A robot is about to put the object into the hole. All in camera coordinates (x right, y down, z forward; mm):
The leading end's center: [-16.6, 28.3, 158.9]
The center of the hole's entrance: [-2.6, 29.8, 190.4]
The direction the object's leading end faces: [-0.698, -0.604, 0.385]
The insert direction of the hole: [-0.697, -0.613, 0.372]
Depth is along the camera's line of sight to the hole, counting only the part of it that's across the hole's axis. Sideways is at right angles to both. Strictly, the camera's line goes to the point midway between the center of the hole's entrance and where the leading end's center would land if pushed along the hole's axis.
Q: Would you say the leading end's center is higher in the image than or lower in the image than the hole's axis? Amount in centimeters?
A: Lower, 1.4 cm

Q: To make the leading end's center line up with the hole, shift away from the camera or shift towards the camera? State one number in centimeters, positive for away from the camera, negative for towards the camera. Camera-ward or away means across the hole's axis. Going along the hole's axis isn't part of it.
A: 3.2

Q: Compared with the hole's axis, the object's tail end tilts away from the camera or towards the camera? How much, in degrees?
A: Towards, 1°
